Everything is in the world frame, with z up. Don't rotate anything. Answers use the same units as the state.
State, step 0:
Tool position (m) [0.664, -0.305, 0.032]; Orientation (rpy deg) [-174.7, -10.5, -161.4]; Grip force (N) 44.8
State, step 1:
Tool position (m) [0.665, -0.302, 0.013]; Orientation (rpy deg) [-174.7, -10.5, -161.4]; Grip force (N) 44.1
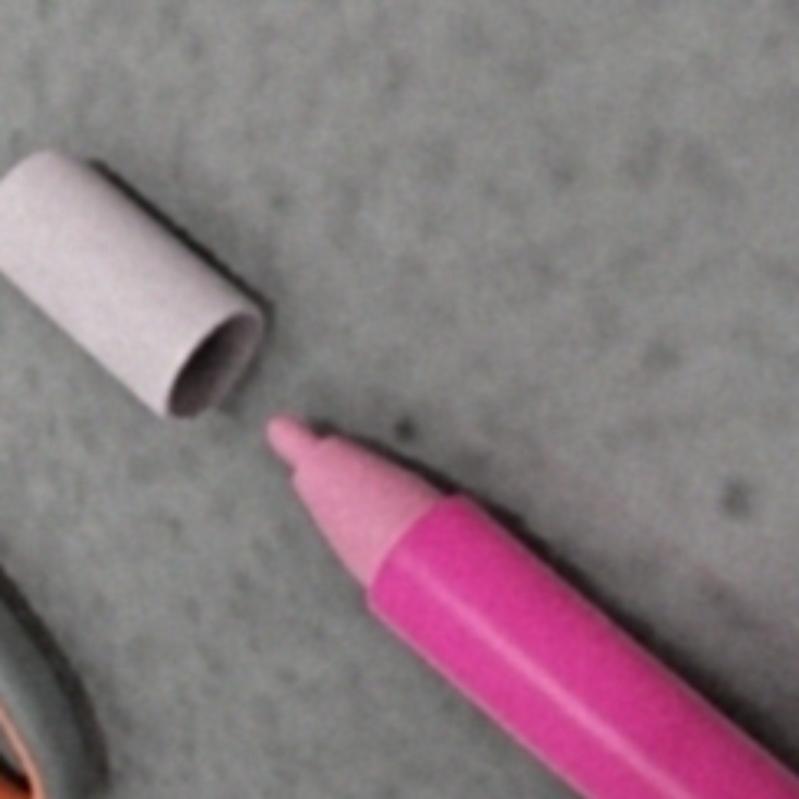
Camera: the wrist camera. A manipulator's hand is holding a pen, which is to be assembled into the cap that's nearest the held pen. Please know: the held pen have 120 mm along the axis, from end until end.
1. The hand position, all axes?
[0.665, -0.302, 0.013]
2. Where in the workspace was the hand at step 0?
[0.664, -0.305, 0.032]
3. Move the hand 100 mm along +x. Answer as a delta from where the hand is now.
[0.100, 0.000, 0.000]
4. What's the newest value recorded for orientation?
[-174.7, -10.5, -161.4]
